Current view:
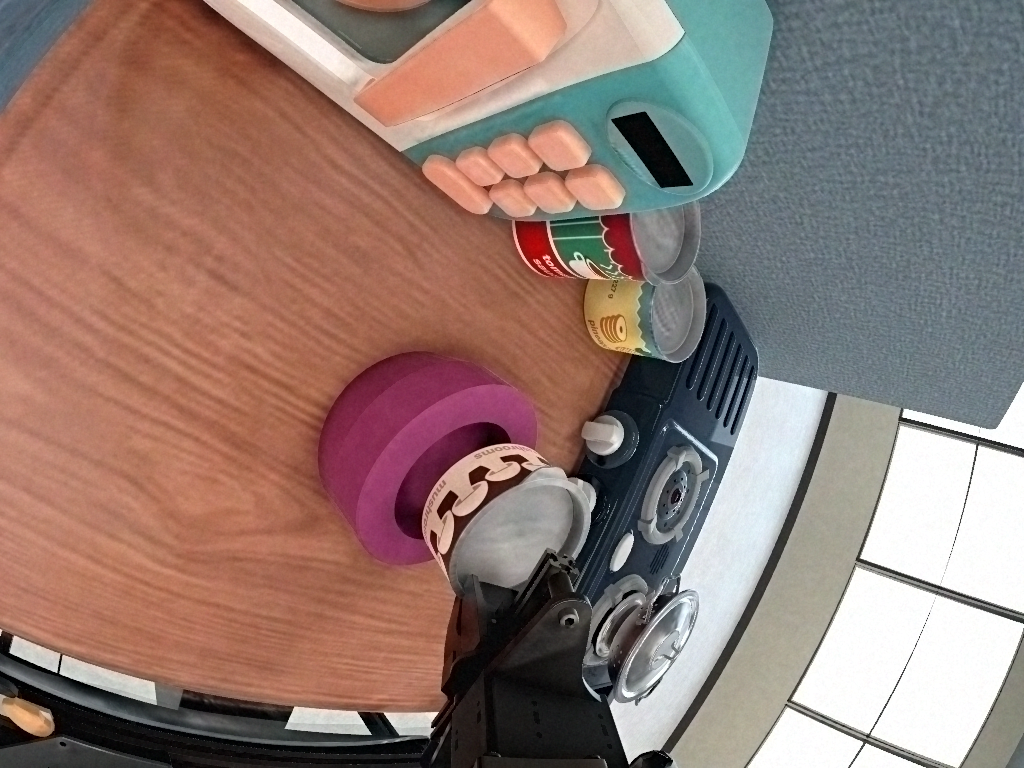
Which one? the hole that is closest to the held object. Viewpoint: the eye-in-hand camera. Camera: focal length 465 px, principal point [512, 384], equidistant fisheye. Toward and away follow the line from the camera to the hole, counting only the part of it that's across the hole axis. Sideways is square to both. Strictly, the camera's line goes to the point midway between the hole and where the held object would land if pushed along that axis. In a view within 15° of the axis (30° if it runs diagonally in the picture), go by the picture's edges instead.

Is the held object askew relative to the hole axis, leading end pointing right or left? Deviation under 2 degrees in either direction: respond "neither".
right
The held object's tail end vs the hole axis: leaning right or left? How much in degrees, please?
left, 4.3 degrees
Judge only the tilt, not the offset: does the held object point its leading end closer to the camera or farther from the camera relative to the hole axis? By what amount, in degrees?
farther, 16.0 degrees
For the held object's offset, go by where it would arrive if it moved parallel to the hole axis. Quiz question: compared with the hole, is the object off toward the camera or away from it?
Away from it
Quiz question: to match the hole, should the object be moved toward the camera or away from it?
Toward it
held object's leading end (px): [489, 506]
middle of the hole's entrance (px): [456, 484]
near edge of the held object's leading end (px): [449, 465]
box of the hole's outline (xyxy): [394, 422, 511, 539]
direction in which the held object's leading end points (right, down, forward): [-0.50, -0.34, 0.80]
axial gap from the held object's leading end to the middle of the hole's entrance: 18.1 mm
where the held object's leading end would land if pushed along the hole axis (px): [464, 483]
